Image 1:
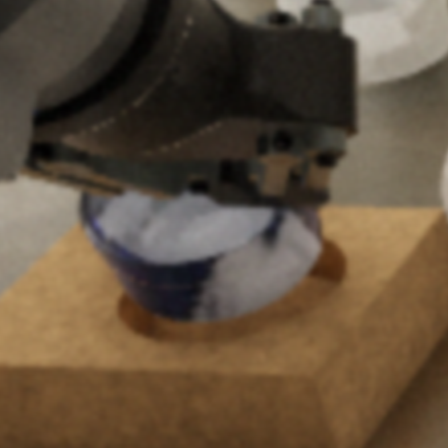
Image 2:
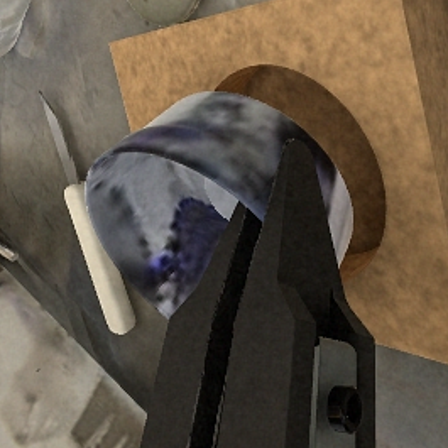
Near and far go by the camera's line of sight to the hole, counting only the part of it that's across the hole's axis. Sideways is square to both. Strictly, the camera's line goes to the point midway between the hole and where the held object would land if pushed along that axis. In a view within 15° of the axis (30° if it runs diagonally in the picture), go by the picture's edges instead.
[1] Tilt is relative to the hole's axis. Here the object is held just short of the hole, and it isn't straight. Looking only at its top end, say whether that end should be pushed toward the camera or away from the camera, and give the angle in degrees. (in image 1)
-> Away from the camera, 16°
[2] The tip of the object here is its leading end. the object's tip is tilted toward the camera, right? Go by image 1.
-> no
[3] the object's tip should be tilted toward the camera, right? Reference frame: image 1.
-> yes
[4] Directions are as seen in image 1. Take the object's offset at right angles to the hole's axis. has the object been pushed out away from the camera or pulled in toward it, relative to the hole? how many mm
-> pushed out away from the camera, 3 mm
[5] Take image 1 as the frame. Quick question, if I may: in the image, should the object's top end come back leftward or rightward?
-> It should come back 5° rightward.
